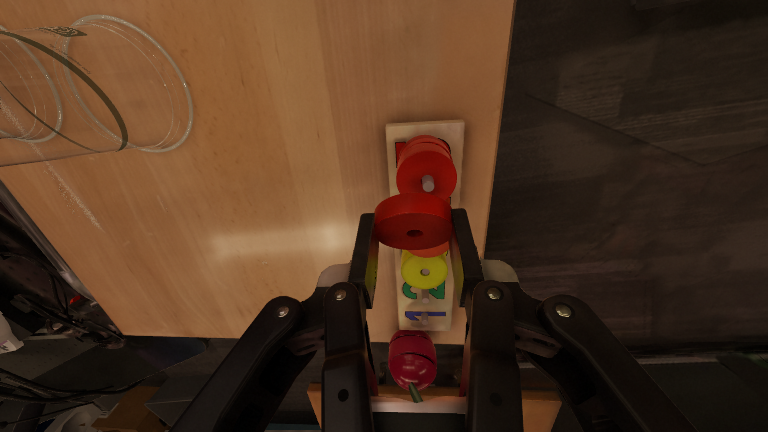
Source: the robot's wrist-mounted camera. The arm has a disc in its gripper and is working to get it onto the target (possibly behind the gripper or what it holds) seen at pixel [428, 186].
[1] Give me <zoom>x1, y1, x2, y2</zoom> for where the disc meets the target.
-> <zoom>350, 150, 480, 280</zoom>
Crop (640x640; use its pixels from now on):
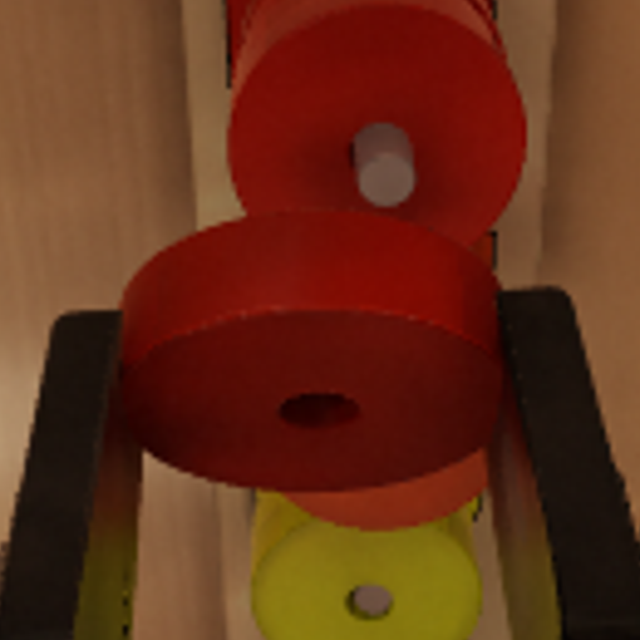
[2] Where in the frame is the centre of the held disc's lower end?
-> (309, 319)
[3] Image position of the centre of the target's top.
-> (387, 182)
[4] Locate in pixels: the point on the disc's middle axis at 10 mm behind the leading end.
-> (311, 411)
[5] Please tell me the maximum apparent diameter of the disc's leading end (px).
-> 389
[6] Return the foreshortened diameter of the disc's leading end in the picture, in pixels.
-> 201
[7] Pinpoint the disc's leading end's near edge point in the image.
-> (289, 206)
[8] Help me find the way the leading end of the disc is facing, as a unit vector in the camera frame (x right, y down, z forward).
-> [0.03, -0.86, 0.51]
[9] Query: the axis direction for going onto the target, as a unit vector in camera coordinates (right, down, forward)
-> [0.08, -0.49, 0.87]
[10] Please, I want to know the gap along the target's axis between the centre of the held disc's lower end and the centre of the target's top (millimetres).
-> 33.8
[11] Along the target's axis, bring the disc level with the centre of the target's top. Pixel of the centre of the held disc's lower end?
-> (307, 181)
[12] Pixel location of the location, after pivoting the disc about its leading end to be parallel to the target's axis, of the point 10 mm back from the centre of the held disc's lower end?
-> (310, 372)
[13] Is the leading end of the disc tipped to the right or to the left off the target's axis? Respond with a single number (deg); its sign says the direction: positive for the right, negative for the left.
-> 1.7
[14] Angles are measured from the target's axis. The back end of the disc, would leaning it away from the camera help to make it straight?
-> No
